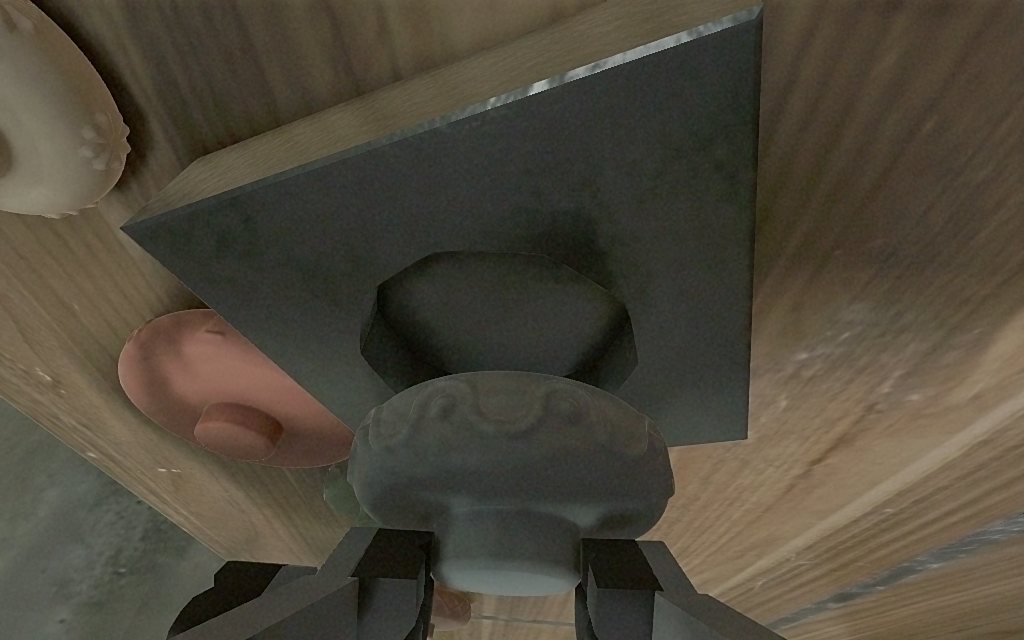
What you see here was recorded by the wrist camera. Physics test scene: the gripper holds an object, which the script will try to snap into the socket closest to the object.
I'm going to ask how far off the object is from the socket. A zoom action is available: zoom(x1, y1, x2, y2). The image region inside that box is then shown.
zoom(250, 90, 800, 640)
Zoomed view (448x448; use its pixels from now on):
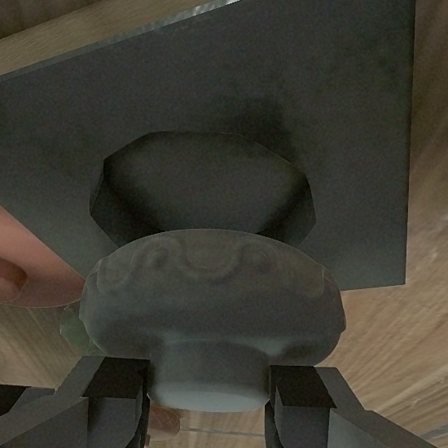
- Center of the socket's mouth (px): (201, 218)
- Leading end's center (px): (213, 283)
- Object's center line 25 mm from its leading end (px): (208, 392)
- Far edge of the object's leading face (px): (208, 321)
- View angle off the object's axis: 65.1°
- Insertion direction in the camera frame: [0.06, -0.73, 0.68]
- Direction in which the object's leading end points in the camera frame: [0.05, -0.77, 0.64]
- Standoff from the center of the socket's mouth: 20.3 mm
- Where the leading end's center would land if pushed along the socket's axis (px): (218, 221)
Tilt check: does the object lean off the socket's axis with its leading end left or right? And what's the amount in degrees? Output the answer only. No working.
Left, 1.0°
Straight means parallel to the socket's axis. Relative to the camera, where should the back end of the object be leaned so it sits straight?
Toward the camera
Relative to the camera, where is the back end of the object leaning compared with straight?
Away from the camera
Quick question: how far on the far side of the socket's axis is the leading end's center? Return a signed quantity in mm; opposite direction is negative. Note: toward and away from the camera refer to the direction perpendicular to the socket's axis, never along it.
0.5
